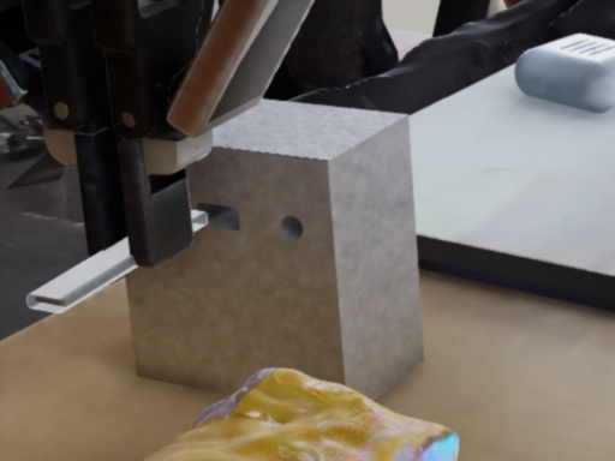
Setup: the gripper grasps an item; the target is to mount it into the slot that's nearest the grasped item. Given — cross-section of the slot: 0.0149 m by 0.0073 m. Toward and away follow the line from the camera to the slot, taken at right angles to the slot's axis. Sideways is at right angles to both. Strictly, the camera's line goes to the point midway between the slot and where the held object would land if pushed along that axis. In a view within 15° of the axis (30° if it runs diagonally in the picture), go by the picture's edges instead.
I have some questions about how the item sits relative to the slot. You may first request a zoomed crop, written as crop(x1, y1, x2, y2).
crop(90, 130, 270, 310)
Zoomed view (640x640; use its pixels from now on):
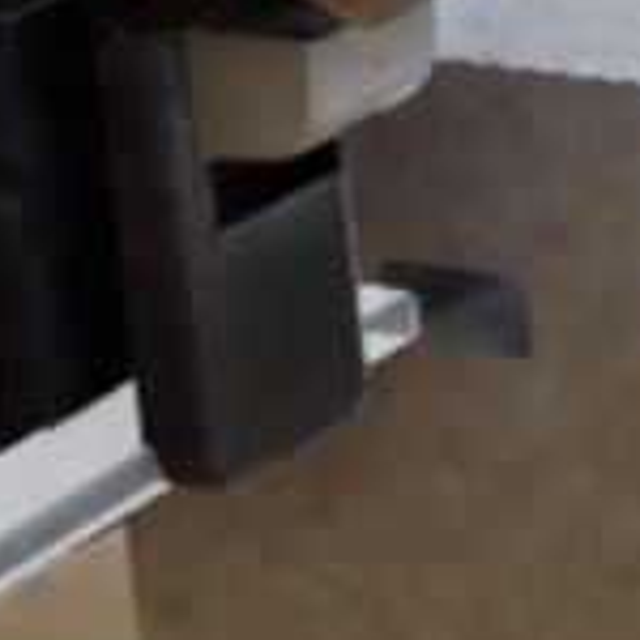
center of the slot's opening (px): [455, 309]
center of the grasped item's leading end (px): [361, 303]
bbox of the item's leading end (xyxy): [300, 272, 422, 335]
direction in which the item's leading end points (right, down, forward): [0.52, -0.35, 0.78]
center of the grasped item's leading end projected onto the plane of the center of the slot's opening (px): [438, 260]

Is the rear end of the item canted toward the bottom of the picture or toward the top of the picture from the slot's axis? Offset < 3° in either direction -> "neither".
neither

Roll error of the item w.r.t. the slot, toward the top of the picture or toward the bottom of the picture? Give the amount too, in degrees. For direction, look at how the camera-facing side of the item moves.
1° down

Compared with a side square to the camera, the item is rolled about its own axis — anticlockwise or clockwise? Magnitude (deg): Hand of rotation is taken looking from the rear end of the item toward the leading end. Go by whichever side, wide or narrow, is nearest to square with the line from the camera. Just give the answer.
32° clockwise
